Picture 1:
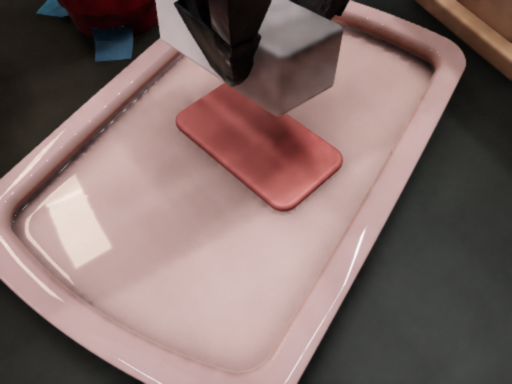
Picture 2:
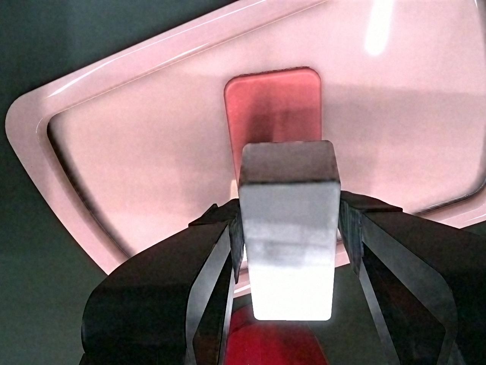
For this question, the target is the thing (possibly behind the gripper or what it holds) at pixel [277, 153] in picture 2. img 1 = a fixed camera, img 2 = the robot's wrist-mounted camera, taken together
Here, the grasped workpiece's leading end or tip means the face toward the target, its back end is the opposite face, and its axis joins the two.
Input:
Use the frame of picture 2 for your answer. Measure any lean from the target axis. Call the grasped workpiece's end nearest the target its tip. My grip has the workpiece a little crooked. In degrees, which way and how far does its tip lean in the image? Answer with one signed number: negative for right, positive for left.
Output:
-8°

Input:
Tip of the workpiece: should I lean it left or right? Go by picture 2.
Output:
Left.

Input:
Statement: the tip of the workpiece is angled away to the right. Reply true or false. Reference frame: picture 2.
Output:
true

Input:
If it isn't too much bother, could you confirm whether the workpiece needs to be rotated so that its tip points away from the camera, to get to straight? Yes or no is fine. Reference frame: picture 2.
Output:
Yes

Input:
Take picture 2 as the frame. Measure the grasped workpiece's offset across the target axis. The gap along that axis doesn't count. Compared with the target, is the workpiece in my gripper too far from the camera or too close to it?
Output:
It's too far from the camera.

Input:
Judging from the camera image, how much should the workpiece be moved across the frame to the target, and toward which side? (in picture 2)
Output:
2 mm toward the right
